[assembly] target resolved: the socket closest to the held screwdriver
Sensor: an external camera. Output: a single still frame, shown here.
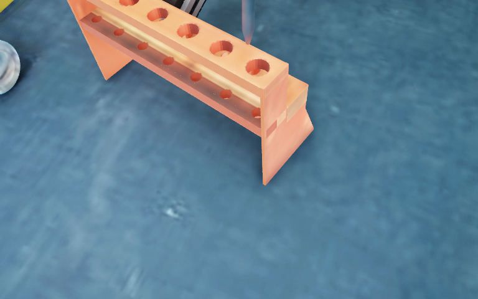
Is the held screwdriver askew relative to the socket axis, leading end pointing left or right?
left
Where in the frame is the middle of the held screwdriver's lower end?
[247, 43]
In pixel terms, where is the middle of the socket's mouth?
[257, 67]
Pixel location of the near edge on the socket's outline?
[258, 75]
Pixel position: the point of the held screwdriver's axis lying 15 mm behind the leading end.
[248, 18]
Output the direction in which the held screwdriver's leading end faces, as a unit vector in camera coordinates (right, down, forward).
[0.01, 0.54, 0.84]
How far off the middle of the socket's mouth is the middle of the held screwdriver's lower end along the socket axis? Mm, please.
16 mm
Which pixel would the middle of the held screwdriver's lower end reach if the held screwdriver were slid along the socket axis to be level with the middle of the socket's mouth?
[249, 67]
